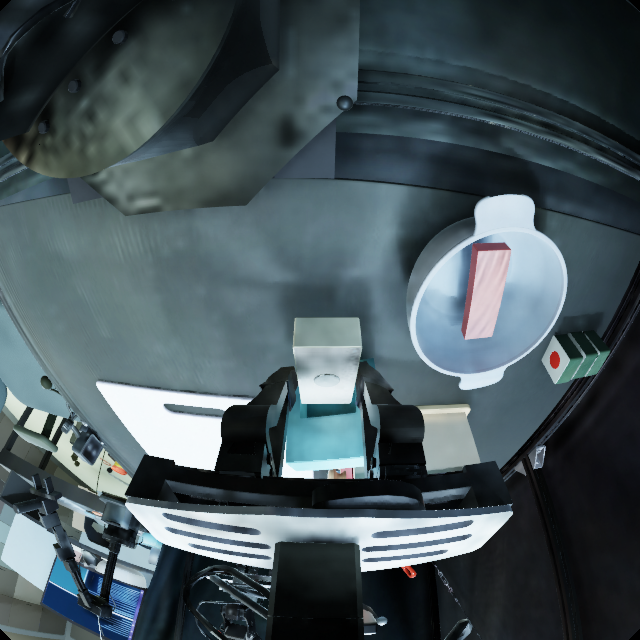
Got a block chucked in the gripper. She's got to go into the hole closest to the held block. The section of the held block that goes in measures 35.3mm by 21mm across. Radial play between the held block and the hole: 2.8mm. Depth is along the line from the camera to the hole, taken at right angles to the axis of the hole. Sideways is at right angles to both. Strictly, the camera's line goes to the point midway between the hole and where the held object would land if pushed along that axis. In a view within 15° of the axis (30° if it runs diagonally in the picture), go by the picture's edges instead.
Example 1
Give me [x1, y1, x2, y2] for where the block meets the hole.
[240, 320, 390, 470]
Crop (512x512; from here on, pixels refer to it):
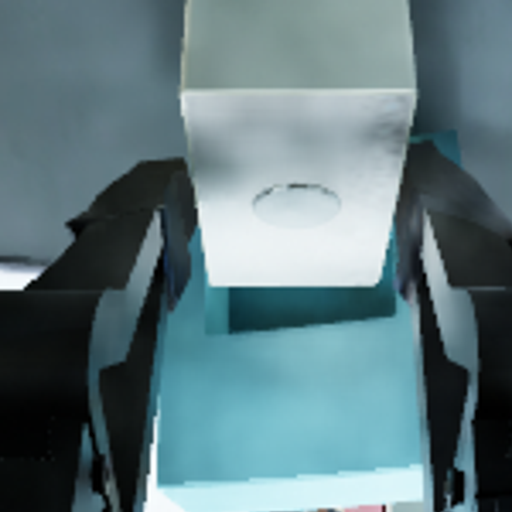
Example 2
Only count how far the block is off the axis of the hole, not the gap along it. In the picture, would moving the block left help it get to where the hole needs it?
Yes
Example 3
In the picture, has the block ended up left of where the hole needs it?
No
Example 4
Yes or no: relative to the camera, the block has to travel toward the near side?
Yes
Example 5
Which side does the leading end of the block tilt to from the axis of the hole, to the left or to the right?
Left
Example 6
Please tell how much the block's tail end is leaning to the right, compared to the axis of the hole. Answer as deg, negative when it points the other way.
11
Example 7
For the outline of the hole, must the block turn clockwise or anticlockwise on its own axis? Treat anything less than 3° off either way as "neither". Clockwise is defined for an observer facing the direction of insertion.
neither
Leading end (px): (293, 242)
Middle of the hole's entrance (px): (297, 270)
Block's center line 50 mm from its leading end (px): (297, 108)
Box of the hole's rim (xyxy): [204, 205, 397, 336]
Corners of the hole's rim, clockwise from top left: (206, 227), (387, 205), (397, 316), (204, 336)
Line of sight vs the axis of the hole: 28°
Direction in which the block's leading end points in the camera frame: [0.00, 0.65, 0.76]
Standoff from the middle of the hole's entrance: 6.7 mm
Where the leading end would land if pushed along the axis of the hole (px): (299, 256)
